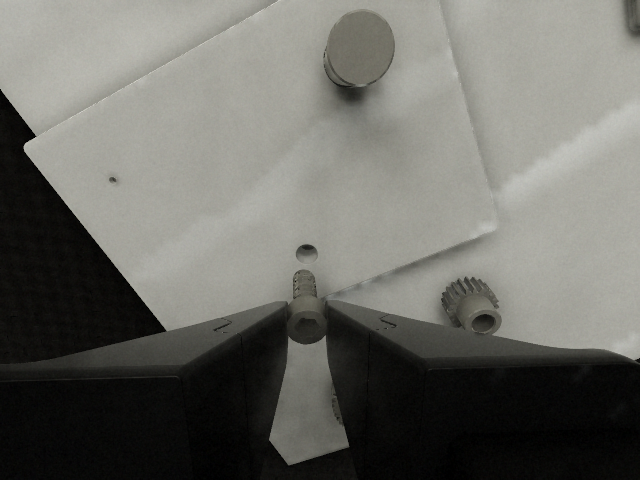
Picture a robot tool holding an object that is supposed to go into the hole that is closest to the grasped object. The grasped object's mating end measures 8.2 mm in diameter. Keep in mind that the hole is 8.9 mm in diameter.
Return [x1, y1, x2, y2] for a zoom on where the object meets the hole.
[210, 210, 340, 340]
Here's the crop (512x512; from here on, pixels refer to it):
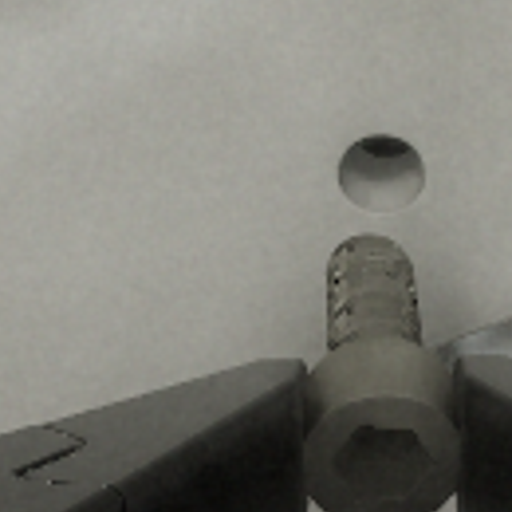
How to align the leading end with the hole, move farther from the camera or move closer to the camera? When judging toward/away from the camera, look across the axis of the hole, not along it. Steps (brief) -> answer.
Leading end at (369, 271), hole at (381, 175)
Gap along the axis ≈ 16.6 mm
Pushed straight in, it lands at (376, 191)
Its miss has a component of 15.4 px farther from the camera
Scale that way ≈ 8.52 px/mm
Offset = 15.4 / 8.52 = 1.8 mm
Answer: Closer
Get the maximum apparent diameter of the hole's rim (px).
86 px
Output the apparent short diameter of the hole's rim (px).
76 px
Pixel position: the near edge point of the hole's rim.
(384, 136)
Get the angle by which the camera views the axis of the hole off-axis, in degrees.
27°
